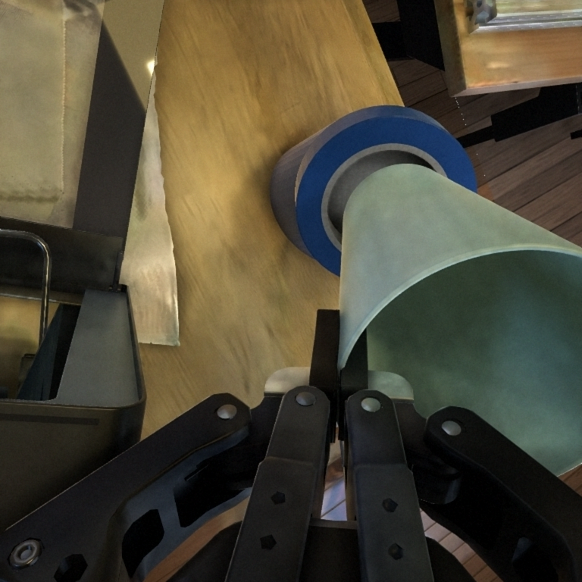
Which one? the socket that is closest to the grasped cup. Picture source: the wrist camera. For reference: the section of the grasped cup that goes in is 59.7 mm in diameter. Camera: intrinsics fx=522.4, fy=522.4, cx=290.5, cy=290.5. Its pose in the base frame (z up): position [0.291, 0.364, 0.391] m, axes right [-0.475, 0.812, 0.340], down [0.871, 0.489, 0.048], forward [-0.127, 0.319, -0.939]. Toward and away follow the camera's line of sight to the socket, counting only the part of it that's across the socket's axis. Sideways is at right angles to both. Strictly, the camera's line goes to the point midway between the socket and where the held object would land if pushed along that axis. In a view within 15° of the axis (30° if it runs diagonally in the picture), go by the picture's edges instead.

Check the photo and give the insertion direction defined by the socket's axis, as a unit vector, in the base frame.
[-0.56, 0.00, -0.83]
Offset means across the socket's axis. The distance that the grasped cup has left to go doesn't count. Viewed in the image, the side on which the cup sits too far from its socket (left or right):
Right
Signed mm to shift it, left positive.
3.7 mm
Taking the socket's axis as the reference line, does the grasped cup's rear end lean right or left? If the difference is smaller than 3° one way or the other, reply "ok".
ok
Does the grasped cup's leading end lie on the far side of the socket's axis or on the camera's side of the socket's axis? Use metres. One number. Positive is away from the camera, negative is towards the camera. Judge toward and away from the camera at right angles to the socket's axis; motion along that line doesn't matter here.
-0.0069
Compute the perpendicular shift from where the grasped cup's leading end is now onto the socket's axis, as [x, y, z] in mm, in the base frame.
[5.3, 4.5, -3.6]
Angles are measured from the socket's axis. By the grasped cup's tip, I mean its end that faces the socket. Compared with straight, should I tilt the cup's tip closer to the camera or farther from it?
Closer to the camera.
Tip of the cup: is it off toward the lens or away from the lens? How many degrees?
Away from the lens, 1.8°
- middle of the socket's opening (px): (386, 208)
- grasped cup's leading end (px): (398, 218)
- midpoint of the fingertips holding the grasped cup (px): (341, 334)
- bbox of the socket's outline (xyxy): [327, 150, 444, 259]
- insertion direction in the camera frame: [-0.02, -0.53, 0.85]
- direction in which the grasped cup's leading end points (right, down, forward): [-0.02, -0.49, 0.87]
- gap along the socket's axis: 0.0319 m
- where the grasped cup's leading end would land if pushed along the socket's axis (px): (387, 194)
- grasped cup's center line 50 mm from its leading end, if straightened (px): (422, 268)
